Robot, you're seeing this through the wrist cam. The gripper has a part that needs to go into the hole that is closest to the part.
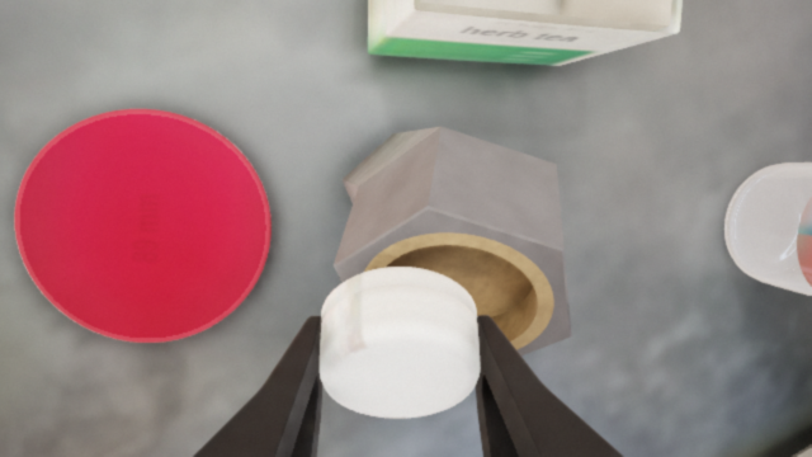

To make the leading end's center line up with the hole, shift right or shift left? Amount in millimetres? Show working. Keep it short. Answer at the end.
Leading end at [399, 316], hole at [454, 303]
Gap along the axis ≈ 8.7 mm
Pushed straight in, it lands at [403, 291]
Its miss has a component of 52.2 px left
Scale that way ≈ 3.54 px/mm
Offset = 52.2 / 3.54 = 14.7 mm
=> Right, 14.7 mm

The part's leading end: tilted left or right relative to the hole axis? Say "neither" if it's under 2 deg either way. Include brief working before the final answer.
Leading end at [399, 316]
20 mm back along its center line: [400, 381]
If it were straight, that would be at [387, 380]
The difference has a component of 13.0 px right
At about 4.06 px/mm, that's 13.0 / 4.06 = 3.2 mm
Its back end leans asin(3.2 / 20) = 9° that way, so its leading end points left
=> Left
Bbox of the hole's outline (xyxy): [375, 245, 537, 351]
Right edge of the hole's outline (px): [535, 315]
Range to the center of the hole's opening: 16.2 cm
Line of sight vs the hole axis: 50 deg
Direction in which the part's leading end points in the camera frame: [-0.02, -0.69, 0.73]
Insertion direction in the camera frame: [0.14, -0.67, 0.73]
